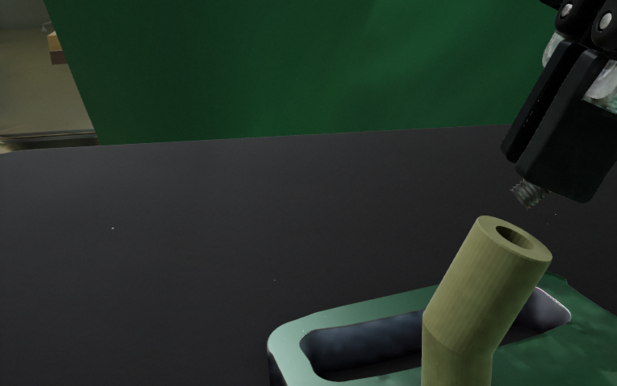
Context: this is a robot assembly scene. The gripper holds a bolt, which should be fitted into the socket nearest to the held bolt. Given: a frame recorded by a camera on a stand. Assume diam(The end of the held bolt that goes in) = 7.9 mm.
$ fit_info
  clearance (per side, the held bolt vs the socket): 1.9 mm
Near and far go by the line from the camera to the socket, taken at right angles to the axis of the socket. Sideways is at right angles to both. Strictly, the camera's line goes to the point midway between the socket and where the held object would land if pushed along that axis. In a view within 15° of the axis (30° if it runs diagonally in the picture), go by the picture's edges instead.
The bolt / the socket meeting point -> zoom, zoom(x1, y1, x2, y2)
zoom(460, 180, 560, 280)
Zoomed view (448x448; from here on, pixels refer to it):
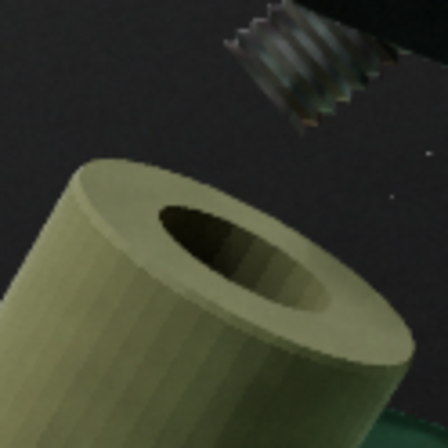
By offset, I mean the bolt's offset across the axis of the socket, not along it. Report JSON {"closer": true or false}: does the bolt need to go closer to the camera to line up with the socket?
{"closer": true}
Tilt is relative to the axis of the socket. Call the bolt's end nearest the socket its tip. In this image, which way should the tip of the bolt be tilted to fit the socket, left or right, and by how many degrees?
Right, 21 degrees
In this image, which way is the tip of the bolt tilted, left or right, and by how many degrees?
Left, 21 degrees
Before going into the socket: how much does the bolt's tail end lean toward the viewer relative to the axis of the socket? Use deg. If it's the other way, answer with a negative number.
-13
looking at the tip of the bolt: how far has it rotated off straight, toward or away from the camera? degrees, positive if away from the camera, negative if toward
-13°
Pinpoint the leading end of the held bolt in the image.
[263, 89]
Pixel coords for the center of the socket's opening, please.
[245, 258]
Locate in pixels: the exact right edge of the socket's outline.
[332, 307]
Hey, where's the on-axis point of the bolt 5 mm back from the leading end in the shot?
[326, 40]
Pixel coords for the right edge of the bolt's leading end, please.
[304, 137]
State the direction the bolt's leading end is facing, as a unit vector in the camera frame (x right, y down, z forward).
[-0.74, 0.63, 0.23]
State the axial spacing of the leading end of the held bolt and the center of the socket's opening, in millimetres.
8.0
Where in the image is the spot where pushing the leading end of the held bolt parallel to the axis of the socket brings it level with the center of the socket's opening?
[201, 193]
